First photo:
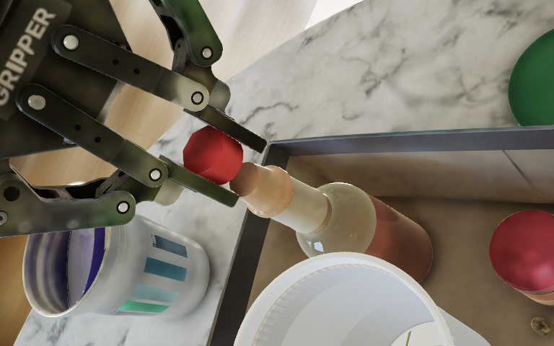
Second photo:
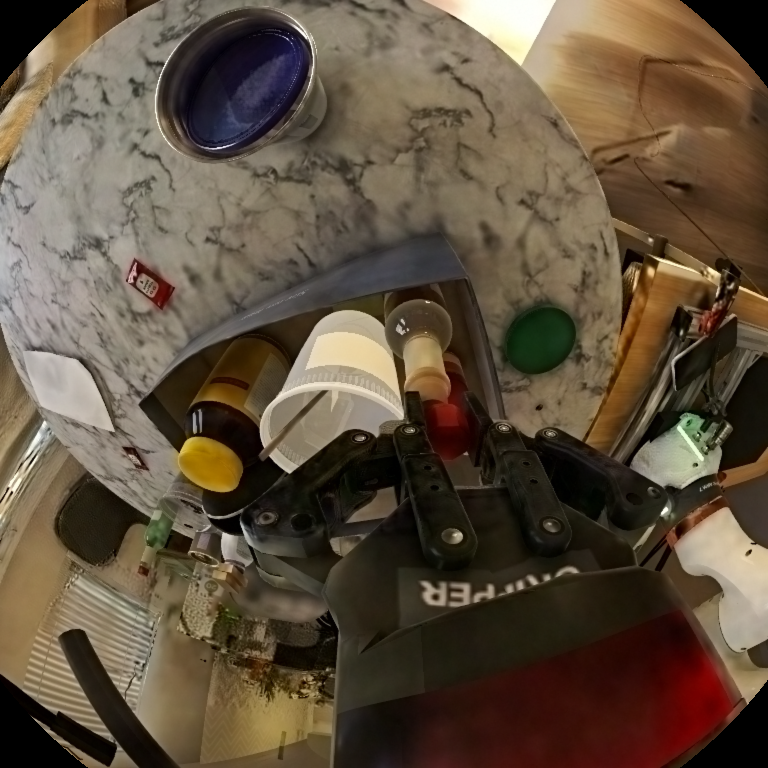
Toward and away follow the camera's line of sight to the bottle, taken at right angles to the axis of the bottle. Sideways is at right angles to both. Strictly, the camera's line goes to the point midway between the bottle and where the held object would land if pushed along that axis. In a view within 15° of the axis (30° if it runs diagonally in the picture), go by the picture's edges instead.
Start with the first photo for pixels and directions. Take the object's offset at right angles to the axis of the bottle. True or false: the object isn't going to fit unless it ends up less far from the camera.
True
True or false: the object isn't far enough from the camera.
False
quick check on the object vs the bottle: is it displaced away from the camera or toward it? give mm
away from the camera, 5.1 mm
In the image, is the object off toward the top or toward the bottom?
Top
